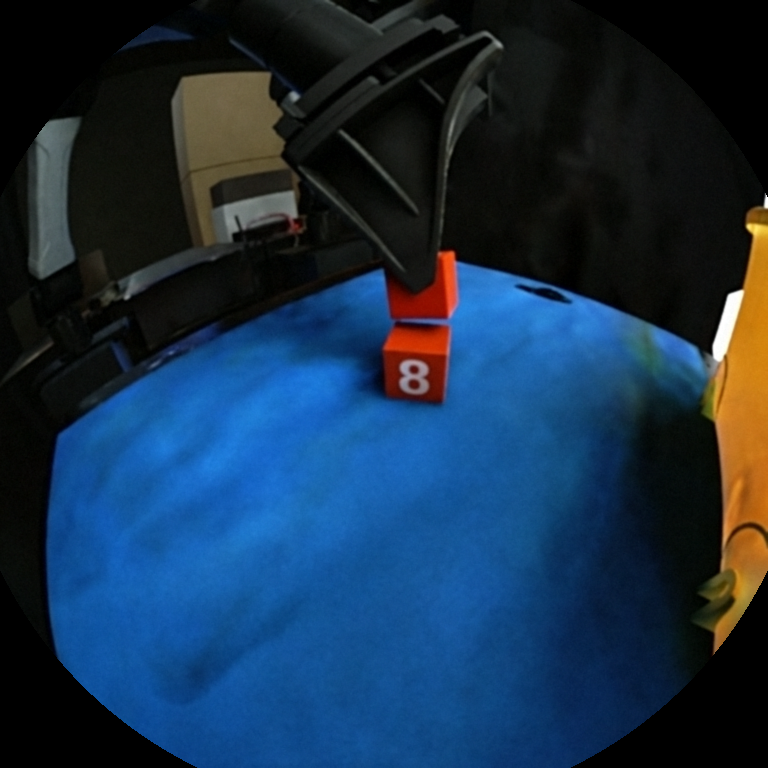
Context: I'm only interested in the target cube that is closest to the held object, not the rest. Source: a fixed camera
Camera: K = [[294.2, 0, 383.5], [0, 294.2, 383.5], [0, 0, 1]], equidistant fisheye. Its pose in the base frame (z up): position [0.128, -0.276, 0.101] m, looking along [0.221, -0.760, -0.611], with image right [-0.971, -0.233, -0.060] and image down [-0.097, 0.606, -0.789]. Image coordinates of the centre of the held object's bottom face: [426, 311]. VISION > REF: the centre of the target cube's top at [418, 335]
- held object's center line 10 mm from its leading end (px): [424, 292]
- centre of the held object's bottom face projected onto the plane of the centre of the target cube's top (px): [426, 320]
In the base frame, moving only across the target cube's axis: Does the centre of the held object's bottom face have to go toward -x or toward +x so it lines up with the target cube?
+x
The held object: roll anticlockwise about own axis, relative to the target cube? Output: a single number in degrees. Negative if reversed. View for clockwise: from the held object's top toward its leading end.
-7.5
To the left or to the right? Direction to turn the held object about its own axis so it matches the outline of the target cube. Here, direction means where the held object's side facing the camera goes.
right
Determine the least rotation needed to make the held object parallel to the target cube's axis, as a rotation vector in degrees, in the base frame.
[-7, -6, 0]
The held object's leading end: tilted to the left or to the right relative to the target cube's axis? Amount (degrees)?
right, 5.4°
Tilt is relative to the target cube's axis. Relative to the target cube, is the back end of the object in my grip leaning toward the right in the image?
No
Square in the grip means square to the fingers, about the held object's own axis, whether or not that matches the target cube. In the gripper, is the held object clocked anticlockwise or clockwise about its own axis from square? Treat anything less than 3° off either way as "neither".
clockwise
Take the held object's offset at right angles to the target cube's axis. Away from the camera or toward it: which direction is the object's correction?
Toward the camera.
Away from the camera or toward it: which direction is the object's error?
Away from the camera.
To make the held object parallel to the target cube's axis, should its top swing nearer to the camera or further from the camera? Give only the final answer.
nearer
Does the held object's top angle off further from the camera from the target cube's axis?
yes
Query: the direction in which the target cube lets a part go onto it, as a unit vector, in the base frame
[0.00, 0.00, -1.00]
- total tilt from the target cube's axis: 9.6°
